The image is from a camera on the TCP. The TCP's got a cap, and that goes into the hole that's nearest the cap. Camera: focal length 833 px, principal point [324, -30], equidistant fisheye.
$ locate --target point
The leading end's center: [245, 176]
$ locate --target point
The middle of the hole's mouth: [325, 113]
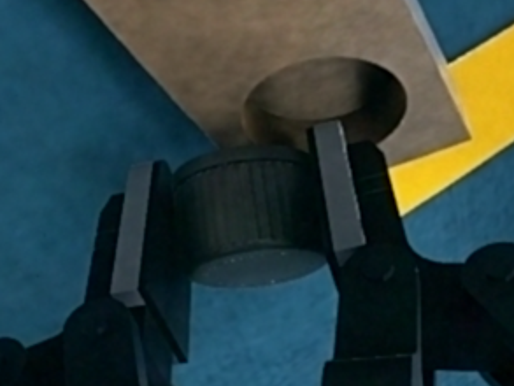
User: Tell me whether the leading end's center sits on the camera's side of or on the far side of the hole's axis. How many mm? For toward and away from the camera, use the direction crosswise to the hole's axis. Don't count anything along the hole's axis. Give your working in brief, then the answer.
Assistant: Leading end at [245, 176], hole at [325, 113]
Gap along the axis ≈ 12.2 mm
Pushed straight in, it lands at [240, 127]
Its miss has a component of 3.5 px away from the camera
Scale that way ≈ 2.85 px/mm
Offset = 3.5 / 2.85 = 1.2 mm
So: 1.2 mm to the far side
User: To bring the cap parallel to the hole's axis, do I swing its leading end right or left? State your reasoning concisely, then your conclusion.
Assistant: Leading end at [245, 176]
10 mm back along its center line: [251, 222]
If it were straight, that would be at [249, 219]
The difference has a component of 1.6 px right
At about 5.15 px/mm, that's 1.6 / 5.15 = 0.3 mm
Its tail end leans asin(0.3 / 10) = 2° that way, so its leading end points left
So: Right
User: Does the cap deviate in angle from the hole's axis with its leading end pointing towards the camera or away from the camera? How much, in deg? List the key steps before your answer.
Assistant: Leading end at [245, 176]
10 mm back along its center line: [251, 222]
If it were straight, that would be at [249, 219]
The difference has a component of 5.1 px away from the camera
At about 2.57 px/mm, that's 5.1 / 2.57 = 2.0 mm
Its tail end leans asin(2.0 / 10) = 12° that way, so its leading end points towards the camera
So: 12° towards
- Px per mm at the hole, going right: 4.8
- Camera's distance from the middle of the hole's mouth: 17.4 cm
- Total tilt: 11°
